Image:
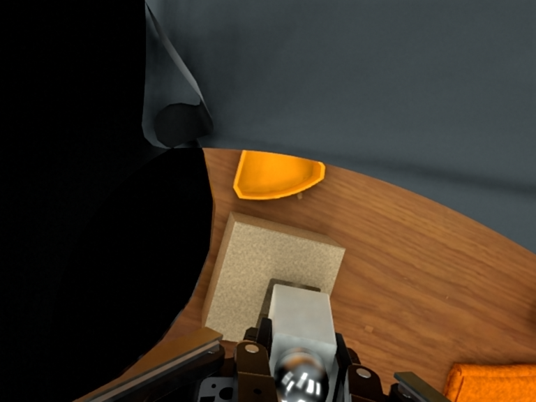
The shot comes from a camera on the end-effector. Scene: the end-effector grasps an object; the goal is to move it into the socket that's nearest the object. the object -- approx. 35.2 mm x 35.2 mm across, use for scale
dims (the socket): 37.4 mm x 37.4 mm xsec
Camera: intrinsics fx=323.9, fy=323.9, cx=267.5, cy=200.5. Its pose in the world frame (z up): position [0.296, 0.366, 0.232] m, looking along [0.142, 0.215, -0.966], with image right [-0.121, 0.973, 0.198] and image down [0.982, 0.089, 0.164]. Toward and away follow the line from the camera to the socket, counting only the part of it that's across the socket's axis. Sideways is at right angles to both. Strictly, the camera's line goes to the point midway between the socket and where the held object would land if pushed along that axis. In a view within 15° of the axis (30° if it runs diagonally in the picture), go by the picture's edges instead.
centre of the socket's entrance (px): [288, 308]
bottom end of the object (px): [296, 314]
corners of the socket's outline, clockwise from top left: [270, 277], [321, 288], [305, 338], [254, 329]
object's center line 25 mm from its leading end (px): [297, 332]
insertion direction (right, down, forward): [-0.20, -0.16, 0.97]
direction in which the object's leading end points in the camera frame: [0.07, -0.06, 1.00]
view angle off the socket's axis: 31.6°
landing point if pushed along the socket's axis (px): [291, 305]
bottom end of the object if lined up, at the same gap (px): [293, 318]
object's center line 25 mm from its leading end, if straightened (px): [309, 336]

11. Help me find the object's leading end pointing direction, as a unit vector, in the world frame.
[0.08, 0.27, -0.96]

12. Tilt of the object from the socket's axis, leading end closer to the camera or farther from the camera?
farther

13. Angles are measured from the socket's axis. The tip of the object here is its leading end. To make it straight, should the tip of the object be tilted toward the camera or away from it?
The tip should be tilted 12.7° toward the camera.

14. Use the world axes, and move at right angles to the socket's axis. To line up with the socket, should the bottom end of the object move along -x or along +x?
+x

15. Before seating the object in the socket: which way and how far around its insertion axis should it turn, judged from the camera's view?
clockwise 6.6°

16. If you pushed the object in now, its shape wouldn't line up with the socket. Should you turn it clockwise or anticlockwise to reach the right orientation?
Turn it clockwise.

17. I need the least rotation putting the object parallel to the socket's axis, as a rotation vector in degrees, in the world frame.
[-16, 4, 0]

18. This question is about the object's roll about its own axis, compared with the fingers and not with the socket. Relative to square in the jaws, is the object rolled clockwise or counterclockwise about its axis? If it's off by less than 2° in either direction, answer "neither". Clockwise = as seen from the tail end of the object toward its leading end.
neither

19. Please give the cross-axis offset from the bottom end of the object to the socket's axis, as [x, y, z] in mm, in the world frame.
[2.3, -1.9, 0.0]

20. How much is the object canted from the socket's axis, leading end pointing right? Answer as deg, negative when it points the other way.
10.5

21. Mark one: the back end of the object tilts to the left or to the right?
left
